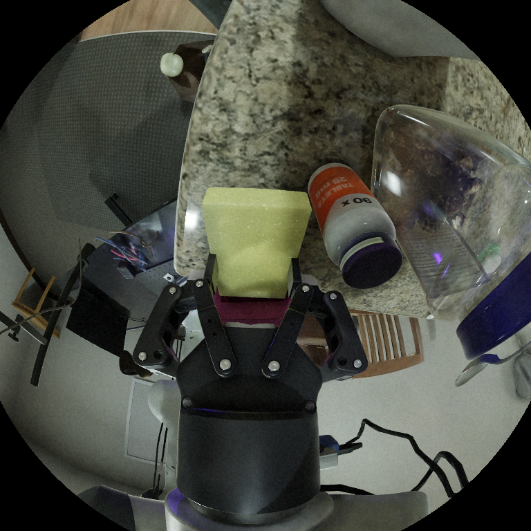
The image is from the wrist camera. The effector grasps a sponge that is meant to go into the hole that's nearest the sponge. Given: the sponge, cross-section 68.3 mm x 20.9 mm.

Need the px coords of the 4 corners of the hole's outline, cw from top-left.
(222, 285), (284, 283), (285, 300), (220, 302)
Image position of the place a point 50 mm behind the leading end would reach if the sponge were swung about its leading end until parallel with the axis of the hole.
(246, 257)
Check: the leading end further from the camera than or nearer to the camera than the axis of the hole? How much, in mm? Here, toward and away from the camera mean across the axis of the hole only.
further, 1.7 mm
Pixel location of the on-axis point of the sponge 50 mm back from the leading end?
(253, 259)
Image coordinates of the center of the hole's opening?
(252, 293)
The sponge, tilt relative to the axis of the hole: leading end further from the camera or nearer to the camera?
further
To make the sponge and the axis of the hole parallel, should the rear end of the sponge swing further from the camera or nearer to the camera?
further
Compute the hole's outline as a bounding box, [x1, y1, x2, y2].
[220, 283, 285, 302]
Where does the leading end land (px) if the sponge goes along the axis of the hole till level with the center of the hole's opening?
(252, 291)
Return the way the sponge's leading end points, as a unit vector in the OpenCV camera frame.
[-0.08, 0.61, 0.79]
